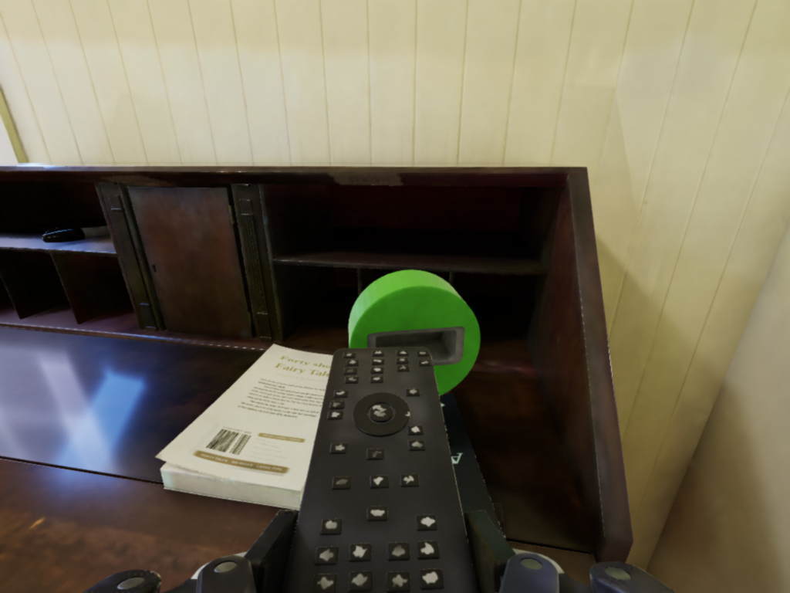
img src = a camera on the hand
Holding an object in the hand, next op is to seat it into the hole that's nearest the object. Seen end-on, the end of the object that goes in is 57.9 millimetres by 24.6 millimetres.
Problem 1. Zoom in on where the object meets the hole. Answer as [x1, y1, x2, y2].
[170, 173, 590, 593]
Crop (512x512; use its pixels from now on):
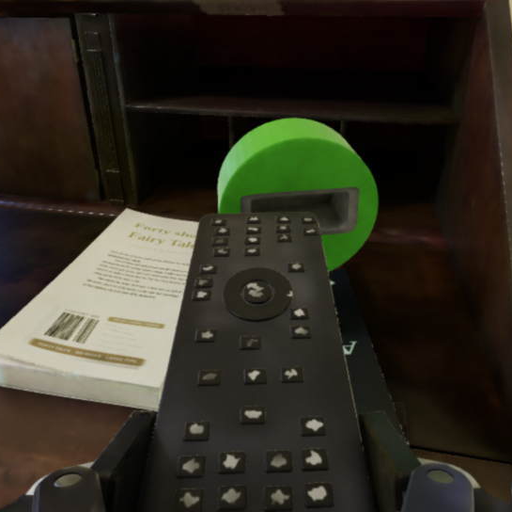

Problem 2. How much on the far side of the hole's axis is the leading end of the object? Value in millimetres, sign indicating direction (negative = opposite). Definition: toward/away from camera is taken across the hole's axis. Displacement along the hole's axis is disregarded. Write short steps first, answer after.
Leading end at (259, 229), hole at (300, 214)
Gap along the axis ≈ 34.5 mm
Pushed straight in, it lands at (252, 197)
Its miss has a component of 29.6 px nearer to the camera
Scale that way ≈ 1.46 px/mm
Offset = 29.6 / 1.46 = 20.3 mm
Answer: -20.3

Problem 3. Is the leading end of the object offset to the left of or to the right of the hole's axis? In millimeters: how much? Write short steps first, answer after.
Leading end at (259, 229), hole at (300, 214)
Gap along the axis ≈ 34.5 mm
Pushed straight in, it lands at (252, 197)
Its miss has a component of 41.0 px to the left
Scale that way ≈ 1.68 px/mm
Offset = 41.0 / 1.68 = 24.4 mm
Answer: left, 24.4 mm

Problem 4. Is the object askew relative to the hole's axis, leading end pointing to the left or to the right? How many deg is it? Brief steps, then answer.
Leading end at (259, 229)
50 mm back along its center line: (258, 306)
If it were straight, that would be at (272, 297)
The difference has a component of 16.4 px to the left
At about 2.49 px/mm, that's 16.4 / 2.49 = 6.6 mm
Its back end leans asin(6.6 / 50) = 8° that way, so its leading end points to the right
Answer: right, 8°

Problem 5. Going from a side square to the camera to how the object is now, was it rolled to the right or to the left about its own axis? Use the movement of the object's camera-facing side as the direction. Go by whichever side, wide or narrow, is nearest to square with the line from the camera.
left

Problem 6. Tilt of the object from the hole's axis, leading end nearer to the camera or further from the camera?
nearer

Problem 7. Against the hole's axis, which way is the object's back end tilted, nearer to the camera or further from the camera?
further

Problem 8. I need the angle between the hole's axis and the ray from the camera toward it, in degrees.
33°

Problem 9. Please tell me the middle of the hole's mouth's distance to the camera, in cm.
26.0 cm

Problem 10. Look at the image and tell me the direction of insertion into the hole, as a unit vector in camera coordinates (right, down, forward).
[-0.14, -0.37, 0.92]

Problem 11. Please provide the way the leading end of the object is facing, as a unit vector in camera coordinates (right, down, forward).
[-0.03, -0.45, 0.89]

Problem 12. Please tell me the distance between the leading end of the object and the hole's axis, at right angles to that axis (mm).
31.7 mm
